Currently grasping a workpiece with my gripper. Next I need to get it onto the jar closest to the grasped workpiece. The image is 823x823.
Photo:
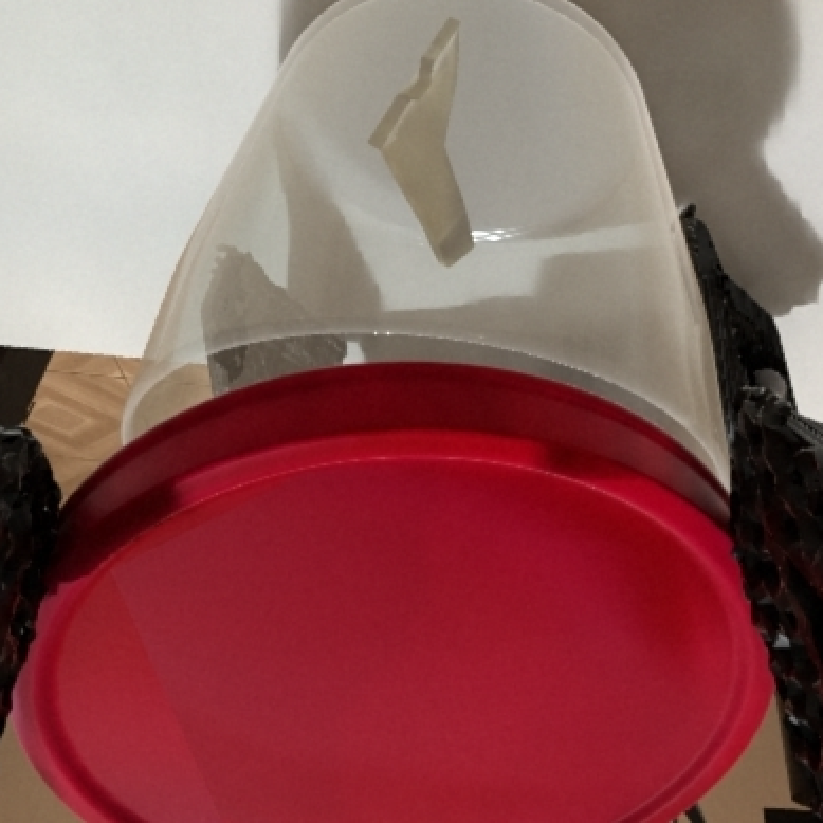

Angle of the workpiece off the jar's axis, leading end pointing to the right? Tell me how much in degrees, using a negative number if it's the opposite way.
-7

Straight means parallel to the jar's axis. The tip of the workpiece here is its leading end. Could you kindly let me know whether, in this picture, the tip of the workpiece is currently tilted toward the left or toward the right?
The tip is tilted toward the left.

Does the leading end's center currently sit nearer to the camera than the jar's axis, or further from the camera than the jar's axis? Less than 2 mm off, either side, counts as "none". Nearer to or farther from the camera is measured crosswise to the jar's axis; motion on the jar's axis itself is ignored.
none

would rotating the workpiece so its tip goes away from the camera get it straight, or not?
no

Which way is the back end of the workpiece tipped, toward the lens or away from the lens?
Toward the lens
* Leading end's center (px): [399, 645]
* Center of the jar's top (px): [418, 498]
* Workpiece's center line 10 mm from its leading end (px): [401, 717]
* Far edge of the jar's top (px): [407, 595]
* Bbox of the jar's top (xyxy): [119, 328, 727, 599]
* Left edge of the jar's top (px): [124, 463]
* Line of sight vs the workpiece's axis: 55°
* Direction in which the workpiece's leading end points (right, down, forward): [-0.05, -0.47, 0.88]
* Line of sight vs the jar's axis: 67°
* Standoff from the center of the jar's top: 21.0 mm
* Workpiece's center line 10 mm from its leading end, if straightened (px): [390, 728]
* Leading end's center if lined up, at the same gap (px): [402, 645]
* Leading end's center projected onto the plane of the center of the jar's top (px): [415, 498]
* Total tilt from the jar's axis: 22°
